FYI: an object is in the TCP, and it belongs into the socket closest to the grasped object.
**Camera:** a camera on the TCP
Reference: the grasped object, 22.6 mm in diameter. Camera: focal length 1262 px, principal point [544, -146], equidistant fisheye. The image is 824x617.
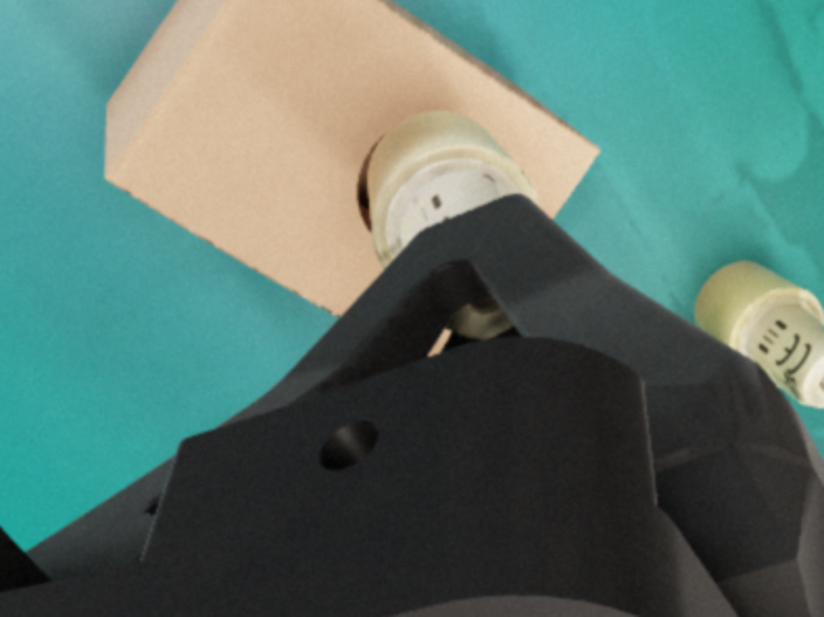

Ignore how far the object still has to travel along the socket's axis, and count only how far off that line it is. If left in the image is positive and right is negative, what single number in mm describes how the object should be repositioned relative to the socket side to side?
-2 mm

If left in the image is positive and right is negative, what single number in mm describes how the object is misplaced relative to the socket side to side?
+2 mm

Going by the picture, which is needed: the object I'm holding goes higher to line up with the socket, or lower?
lower

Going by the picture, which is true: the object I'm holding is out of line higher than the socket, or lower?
higher

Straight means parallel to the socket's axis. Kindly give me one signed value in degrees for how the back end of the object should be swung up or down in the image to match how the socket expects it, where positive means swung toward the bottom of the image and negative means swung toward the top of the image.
-2°

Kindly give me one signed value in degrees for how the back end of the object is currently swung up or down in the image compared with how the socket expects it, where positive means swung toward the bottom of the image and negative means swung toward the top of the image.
+2°

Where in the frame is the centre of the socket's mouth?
[432, 187]

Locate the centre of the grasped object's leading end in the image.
[435, 174]

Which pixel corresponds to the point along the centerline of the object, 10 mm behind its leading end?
[445, 199]

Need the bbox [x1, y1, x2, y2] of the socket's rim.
[357, 113, 505, 258]

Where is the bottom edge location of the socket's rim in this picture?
[434, 258]

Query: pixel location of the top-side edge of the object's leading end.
[434, 109]

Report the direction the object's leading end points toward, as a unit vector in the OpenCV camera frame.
[-0.23, -0.11, 0.97]

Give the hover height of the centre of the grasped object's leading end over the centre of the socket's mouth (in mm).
10 mm

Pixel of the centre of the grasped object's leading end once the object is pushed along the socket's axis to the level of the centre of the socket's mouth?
[418, 154]

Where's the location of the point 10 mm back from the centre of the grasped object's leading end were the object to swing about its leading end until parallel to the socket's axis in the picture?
[452, 196]
